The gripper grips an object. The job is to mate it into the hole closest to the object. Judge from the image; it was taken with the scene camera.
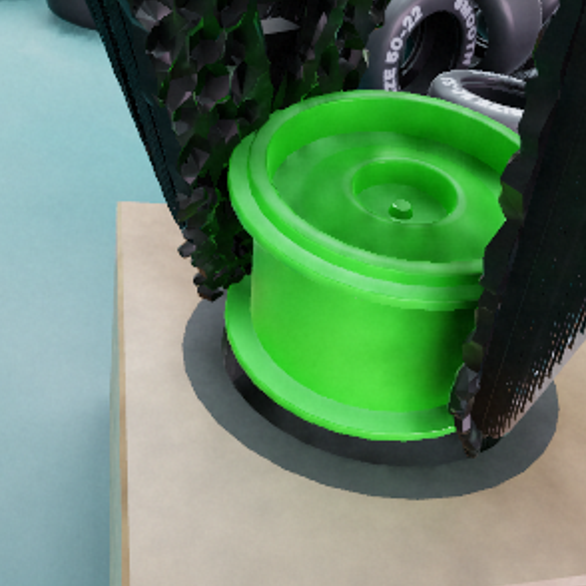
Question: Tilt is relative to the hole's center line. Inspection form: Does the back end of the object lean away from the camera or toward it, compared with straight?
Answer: The back end leans 11° toward the camera.
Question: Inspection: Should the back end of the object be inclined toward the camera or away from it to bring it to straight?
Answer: The back end should be inclined 11° away from the camera.
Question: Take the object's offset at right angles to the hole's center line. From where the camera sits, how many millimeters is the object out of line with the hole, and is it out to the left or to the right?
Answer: 0.7 mm, to the left
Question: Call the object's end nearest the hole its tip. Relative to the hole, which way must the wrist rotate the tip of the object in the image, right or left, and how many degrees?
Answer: Left, 2 degrees
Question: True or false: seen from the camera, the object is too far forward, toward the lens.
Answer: True
